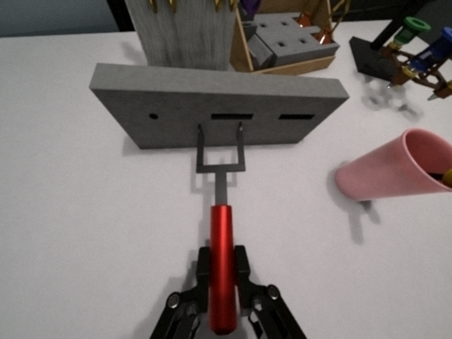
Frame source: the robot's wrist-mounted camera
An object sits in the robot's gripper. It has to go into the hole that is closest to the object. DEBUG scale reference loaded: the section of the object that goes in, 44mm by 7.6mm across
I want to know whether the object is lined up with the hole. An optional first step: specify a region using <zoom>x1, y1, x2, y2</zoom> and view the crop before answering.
<zoom>60, 80, 280, 300</zoom>
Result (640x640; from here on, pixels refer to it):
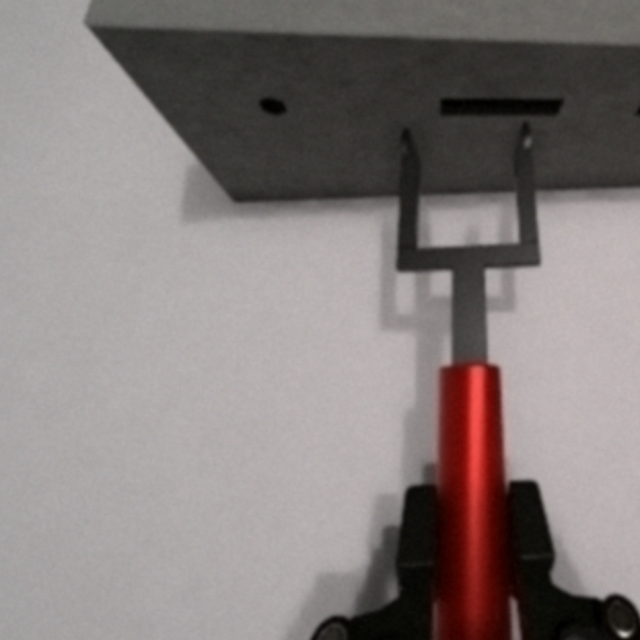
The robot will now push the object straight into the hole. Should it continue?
Not yet. Swing the object's back end 6 degrees right, pivoting on its leading end. Roll it 11 degrees clockwise, as seen from its back end. Shift the object 13.9 mm right and 2.2 mm away from the camera. Then slide it straight in.
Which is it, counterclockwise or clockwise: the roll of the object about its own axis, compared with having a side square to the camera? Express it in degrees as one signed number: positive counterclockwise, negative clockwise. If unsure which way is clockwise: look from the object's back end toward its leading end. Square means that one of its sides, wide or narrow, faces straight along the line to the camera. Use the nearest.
5
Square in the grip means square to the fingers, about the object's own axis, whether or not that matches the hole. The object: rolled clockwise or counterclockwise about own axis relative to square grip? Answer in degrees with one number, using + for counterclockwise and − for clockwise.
8
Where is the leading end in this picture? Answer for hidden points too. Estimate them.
(465, 126)
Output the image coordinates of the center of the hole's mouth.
(502, 107)
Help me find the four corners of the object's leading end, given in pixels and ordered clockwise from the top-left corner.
(402, 126), (529, 118), (528, 127), (405, 134)
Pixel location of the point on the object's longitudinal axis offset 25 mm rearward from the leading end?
(467, 188)
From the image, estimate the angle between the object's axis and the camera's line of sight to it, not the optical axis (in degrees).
51
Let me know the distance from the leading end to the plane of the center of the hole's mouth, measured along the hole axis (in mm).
7.2
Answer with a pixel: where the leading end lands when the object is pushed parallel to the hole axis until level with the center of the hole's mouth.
(463, 110)
